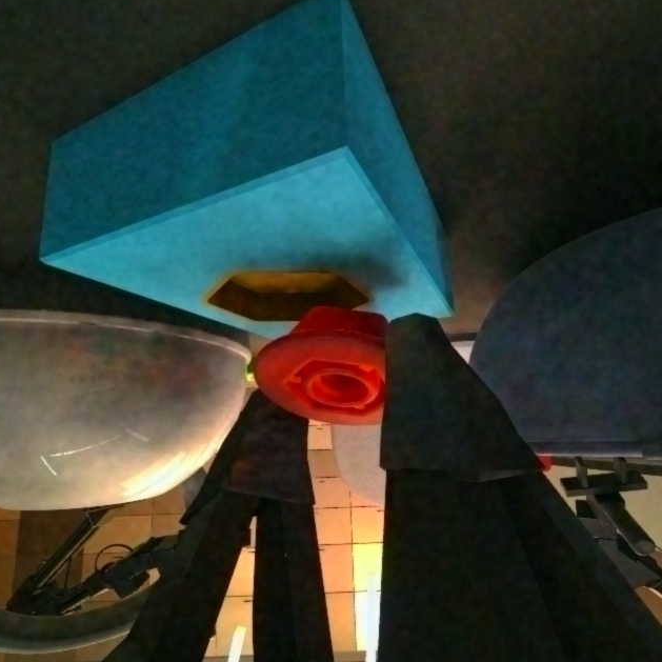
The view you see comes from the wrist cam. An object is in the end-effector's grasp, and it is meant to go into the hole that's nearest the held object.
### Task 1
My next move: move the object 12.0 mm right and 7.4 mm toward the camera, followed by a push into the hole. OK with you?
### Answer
No. That move goes the wrong way. Swing the object's back end 10° right and 23° away from the camera, pivoting on its leading end. Shift the object 12.0 mm left and 7.4 mm toward the camera. Then slide it straight in.
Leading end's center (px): (345, 343)
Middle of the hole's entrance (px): (289, 301)
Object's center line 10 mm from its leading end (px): (340, 380)
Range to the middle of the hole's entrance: 8.3 cm
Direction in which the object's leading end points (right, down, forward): [0.11, -0.82, 0.56]
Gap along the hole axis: 7.7 mm
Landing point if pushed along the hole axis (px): (344, 310)
